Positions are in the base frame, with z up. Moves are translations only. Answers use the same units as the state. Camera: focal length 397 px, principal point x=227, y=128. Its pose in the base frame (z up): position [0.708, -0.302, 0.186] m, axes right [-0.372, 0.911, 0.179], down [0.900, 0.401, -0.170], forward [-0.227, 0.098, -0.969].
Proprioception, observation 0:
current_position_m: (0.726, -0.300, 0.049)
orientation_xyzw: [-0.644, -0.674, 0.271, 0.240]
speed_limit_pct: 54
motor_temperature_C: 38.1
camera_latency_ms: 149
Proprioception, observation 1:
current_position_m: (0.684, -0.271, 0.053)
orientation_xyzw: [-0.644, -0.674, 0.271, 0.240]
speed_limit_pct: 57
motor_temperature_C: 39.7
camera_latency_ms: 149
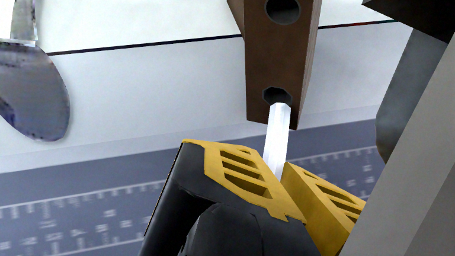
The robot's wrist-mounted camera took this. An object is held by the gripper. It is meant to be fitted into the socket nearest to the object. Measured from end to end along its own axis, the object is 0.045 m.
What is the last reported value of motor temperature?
39.7 C
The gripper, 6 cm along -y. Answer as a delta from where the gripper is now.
(0.000, -0.060, 0.000)
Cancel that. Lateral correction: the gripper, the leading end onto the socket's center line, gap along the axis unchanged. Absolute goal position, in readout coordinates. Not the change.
(0.684, -0.274, 0.054)
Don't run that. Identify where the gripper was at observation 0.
(0.726, -0.300, 0.049)
